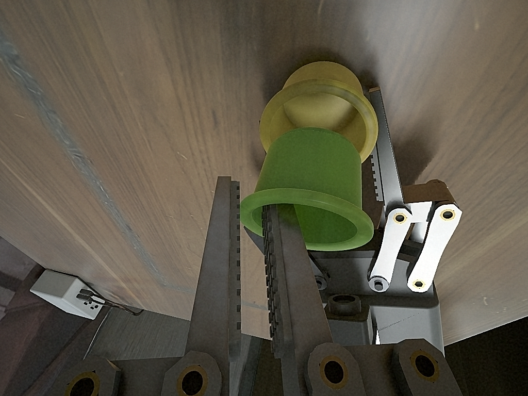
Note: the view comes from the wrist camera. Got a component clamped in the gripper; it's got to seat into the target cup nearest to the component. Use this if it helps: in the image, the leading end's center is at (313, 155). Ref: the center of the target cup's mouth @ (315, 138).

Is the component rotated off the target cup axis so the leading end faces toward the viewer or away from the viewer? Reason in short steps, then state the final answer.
If it were straight, the component would be seen about 41° from end-on
It's seen about 54° from end-on
Its back end leans 54 - 41 = 13° away from the viewer, so its leading end points toward the viewer
Answer: Toward
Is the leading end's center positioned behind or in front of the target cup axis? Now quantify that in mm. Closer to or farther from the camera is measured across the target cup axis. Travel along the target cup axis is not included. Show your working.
Leading end at (313, 155), target cup at (315, 138)
Gap along the axis ≈ 14.7 mm
Pushed straight in, it lands at (316, 135)
Its miss has a component of 3.4 px toward the viewer
Scale that way ≈ 1.75 px/mm
Offset = 3.4 / 1.75 = 1.9 mm
Answer: 1.9 mm in front
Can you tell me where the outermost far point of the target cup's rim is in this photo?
(310, 172)
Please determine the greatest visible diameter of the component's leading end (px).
85
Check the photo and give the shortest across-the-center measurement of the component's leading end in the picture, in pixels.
51
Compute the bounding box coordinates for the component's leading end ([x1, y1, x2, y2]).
[272, 126, 357, 178]
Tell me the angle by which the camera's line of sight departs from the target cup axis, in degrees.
37
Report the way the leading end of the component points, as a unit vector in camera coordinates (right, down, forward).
[0.21, -0.88, 0.44]
